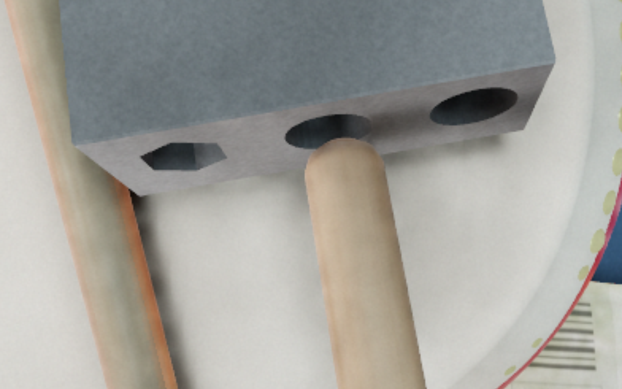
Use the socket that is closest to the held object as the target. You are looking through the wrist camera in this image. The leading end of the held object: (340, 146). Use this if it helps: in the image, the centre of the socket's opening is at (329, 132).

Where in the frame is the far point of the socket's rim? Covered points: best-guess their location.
(331, 147)
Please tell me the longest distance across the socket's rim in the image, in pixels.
89
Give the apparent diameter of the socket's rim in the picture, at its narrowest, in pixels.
32
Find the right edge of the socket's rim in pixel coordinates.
(373, 125)
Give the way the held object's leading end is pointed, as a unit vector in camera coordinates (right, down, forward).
[-0.17, -0.94, 0.29]
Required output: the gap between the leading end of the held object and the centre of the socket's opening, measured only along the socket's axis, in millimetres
3.1
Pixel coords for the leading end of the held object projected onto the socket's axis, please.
(331, 147)
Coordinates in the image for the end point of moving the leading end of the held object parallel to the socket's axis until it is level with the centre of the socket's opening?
(337, 131)
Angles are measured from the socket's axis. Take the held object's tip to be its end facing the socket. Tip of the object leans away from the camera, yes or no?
Yes
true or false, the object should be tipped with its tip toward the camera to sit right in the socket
true
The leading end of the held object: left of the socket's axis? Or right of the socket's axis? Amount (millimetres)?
1.7 mm right
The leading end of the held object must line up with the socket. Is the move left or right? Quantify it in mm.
1.7 mm left
